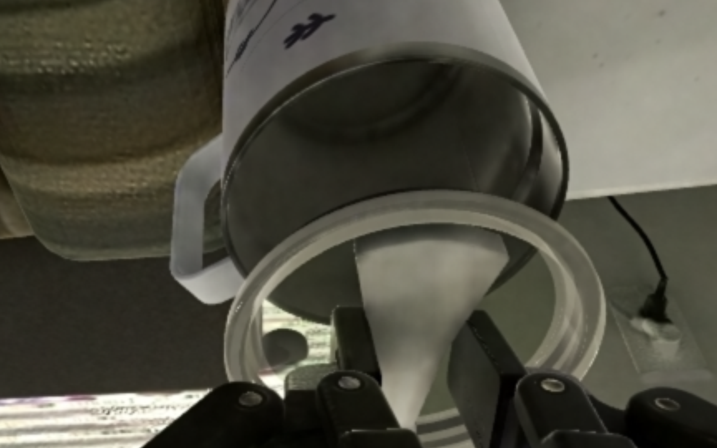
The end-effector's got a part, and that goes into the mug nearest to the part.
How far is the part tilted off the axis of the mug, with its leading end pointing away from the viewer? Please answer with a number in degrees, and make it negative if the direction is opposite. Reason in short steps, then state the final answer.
Leading end at (403, 328)
10 mm back along its center line: (408, 358)
If it were straight, that would be at (409, 360)
The difference has a component of 2.3 px toward the viewer
At about 2.41 px/mm, that's 2.3 / 2.41 = 1.0 mm
Its back end leans asin(1.0 / 10) = 6° that way, so its leading end points away from the viewer
Answer: 6
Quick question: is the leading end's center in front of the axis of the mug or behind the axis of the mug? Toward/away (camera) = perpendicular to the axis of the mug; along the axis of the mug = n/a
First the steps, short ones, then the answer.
Leading end at (403, 328), mug at (391, 220)
Gap along the axis ≈ 25.2 mm
Pushed straight in, it lands at (390, 258)
Its miss has a component of 37.3 px away from the viewer
Scale that way ≈ 2.72 px/mm
Offset = 37.3 / 2.72 = 13.7 mm
Answer: Behind
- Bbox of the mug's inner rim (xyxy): [226, 62, 561, 326]
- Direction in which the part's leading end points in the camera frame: [0.00, -0.75, 0.67]
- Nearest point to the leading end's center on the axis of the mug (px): (404, 291)
